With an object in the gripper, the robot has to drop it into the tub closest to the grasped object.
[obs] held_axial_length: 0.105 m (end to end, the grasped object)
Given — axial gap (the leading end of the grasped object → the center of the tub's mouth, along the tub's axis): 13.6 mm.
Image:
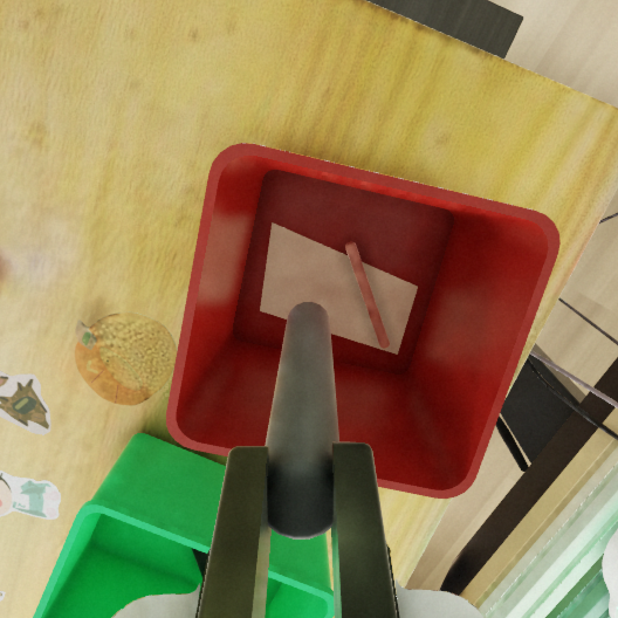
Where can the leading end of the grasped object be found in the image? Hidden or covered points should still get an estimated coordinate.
(308,320)
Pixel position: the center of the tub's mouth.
(353,336)
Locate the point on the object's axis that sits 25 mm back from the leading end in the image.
(307,344)
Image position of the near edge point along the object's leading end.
(306,300)
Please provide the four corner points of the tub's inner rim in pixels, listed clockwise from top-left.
(225,147), (557,226), (460,494), (173,434)
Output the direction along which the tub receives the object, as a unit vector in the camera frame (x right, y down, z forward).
[0.02, -0.26, 0.96]
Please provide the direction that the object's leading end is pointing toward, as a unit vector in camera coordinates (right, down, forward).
[0.02, -0.23, 0.97]
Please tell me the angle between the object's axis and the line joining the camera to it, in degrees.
18
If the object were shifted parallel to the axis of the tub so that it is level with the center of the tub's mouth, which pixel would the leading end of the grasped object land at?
(309,309)
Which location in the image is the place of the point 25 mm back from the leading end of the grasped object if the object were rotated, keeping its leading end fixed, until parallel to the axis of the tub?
(307,346)
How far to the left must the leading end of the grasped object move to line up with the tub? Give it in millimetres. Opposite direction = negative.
-16.9
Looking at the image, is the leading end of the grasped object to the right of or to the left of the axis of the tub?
Left
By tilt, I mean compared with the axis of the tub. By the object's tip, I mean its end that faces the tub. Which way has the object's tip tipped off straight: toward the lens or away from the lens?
Away from the lens, by 2°.
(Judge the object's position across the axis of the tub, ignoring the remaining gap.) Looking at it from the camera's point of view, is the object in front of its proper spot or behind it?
front
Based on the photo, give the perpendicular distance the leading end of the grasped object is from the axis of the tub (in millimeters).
21.4
